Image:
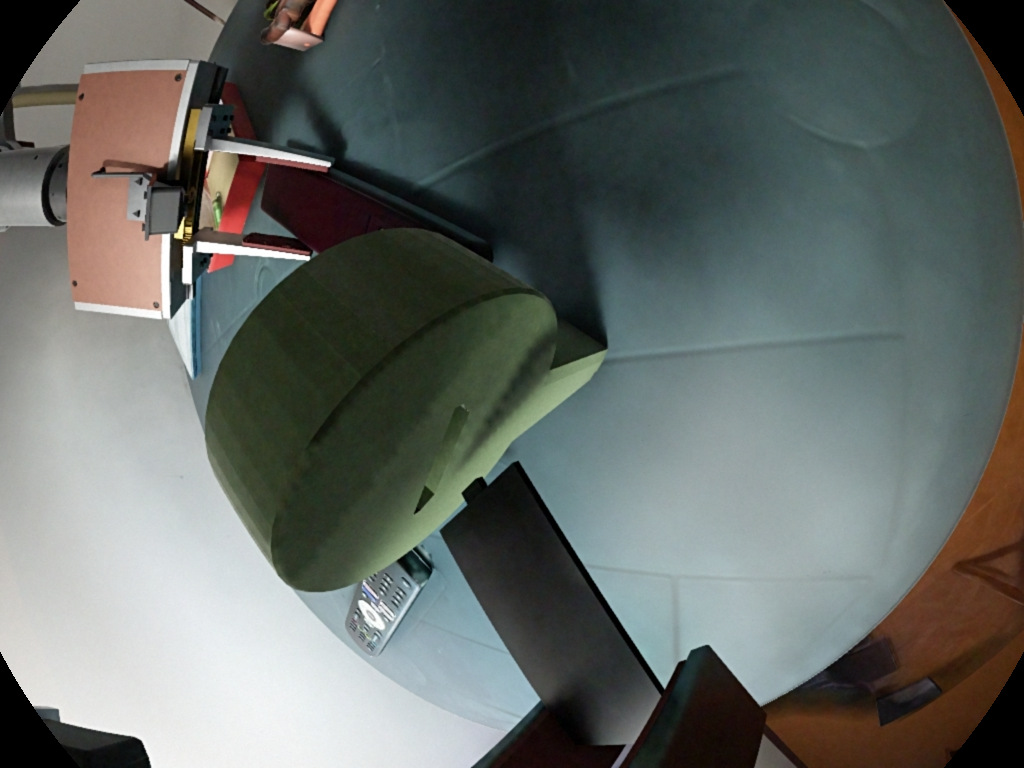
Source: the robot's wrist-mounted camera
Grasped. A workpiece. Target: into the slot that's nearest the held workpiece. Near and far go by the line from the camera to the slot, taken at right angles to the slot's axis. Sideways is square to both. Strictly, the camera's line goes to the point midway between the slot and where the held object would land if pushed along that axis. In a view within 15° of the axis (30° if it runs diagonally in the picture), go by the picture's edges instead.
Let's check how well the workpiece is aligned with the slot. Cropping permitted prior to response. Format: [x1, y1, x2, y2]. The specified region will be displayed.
[270, 218, 820, 768]
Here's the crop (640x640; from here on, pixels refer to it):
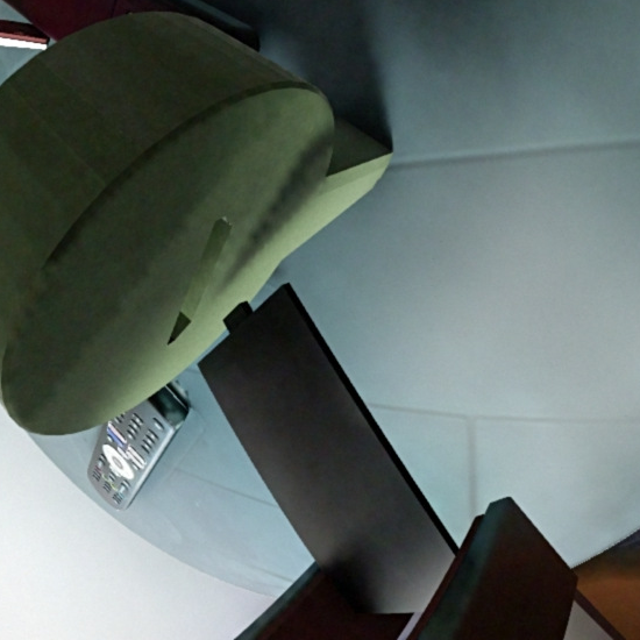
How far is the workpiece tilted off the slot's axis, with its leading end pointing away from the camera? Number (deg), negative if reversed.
+0.3
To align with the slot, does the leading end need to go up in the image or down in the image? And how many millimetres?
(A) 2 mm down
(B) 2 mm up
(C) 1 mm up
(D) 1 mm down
D
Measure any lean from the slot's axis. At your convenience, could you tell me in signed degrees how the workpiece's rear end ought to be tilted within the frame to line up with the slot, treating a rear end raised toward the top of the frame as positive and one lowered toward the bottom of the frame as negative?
+19.4°
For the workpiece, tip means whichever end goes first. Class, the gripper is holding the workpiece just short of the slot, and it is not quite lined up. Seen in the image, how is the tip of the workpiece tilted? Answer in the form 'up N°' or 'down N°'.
up 19.4°
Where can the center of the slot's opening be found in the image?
(198, 285)
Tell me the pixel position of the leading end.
(234, 310)
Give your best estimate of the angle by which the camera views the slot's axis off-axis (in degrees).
70.8°
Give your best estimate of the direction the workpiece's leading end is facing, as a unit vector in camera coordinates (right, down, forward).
[-0.50, -0.77, 0.39]
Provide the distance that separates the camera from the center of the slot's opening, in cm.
7.7 cm
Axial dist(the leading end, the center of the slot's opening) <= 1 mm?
no
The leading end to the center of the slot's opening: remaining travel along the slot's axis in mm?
7 mm
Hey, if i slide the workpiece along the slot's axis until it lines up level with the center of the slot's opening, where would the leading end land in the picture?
(201, 281)
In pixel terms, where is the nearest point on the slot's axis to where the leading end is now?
(231, 314)
